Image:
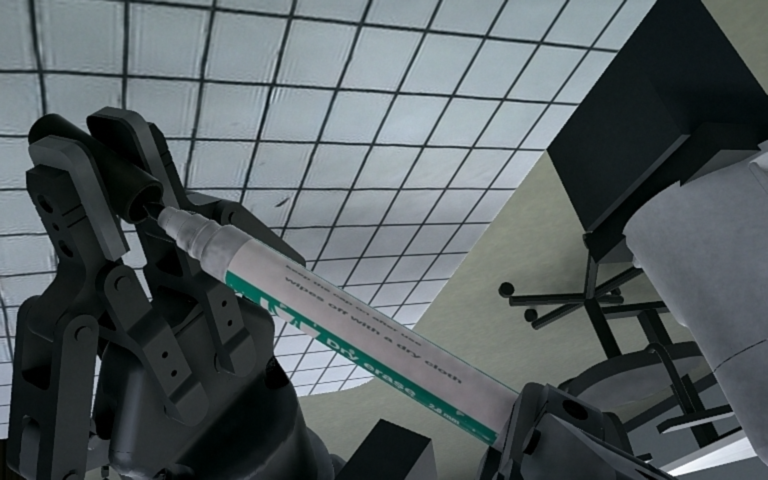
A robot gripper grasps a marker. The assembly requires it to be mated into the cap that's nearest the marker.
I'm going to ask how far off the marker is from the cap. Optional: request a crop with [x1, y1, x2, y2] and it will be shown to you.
[80, 120, 230, 270]
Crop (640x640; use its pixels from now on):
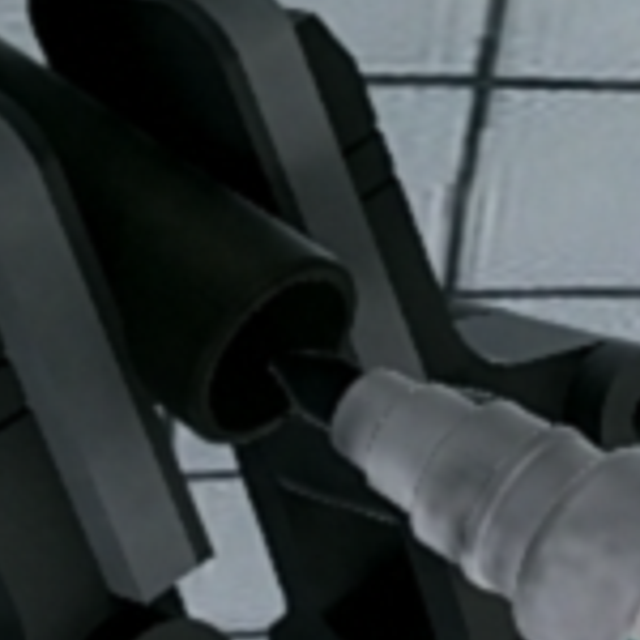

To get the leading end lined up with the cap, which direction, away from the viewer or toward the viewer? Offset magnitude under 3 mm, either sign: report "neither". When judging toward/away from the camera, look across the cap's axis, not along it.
neither

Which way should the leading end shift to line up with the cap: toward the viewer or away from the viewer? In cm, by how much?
away, 0.16 cm

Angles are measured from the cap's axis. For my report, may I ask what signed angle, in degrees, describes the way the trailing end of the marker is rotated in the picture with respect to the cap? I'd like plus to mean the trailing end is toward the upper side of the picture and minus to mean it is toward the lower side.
+4.3°
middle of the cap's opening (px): (278, 355)
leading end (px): (276, 357)
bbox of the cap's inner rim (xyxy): [209, 279, 346, 431]
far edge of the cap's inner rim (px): (315, 382)
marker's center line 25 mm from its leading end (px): (554, 524)
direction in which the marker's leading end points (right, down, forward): [-0.85, -0.48, 0.22]
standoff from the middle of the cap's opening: 0.08 cm
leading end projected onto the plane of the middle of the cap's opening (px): (267, 351)
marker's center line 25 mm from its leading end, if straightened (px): (541, 548)
